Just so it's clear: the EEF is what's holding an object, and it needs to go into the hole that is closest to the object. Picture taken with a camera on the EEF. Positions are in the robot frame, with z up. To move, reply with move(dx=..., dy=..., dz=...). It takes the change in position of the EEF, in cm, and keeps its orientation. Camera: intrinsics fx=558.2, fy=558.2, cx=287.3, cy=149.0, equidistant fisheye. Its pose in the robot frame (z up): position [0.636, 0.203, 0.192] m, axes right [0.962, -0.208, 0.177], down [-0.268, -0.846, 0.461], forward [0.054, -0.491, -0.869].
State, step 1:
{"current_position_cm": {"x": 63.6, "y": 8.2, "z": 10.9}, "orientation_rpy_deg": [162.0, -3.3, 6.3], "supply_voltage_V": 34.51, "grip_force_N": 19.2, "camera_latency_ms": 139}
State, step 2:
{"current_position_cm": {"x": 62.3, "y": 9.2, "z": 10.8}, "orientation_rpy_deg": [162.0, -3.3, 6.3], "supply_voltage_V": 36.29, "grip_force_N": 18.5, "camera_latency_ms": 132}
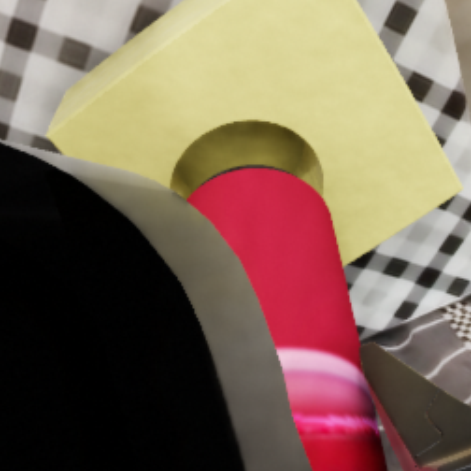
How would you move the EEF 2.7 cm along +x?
move(dx=2.7, dy=0.0, dz=0.0)
